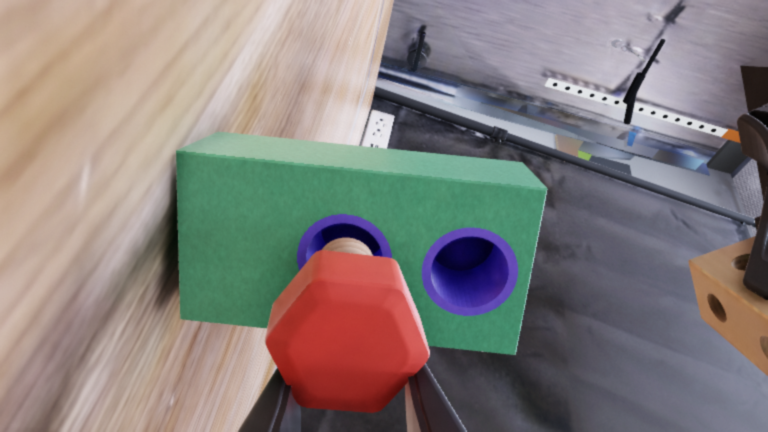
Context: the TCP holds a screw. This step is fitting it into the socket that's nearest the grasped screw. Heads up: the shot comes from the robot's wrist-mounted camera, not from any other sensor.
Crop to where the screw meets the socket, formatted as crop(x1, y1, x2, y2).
crop(170, 150, 410, 390)
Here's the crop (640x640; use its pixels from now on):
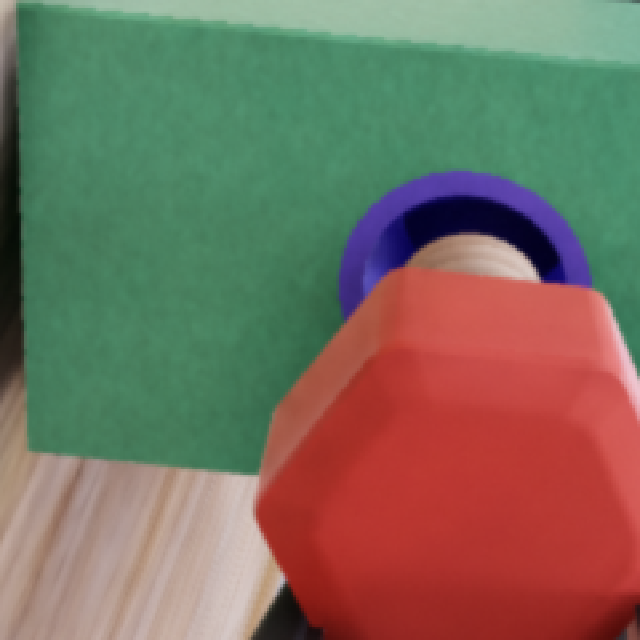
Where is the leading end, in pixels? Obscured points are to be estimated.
(468, 299)
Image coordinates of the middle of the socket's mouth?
(465, 292)
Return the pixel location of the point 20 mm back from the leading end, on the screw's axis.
(472, 420)
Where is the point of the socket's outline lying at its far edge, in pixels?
(438, 381)
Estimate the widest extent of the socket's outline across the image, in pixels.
206
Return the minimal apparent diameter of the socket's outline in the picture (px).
189
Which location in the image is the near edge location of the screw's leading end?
(488, 231)
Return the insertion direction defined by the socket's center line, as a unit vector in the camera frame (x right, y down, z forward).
[0.05, -0.30, 0.95]
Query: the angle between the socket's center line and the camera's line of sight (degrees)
23
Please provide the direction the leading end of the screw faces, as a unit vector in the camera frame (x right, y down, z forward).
[-0.08, -0.33, 0.94]
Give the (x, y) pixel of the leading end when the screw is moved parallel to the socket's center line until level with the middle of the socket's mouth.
(470, 293)
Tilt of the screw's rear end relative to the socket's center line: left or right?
Right
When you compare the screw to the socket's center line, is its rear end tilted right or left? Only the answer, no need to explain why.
Right
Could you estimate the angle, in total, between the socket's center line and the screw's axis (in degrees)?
7
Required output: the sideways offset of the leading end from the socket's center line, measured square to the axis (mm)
0
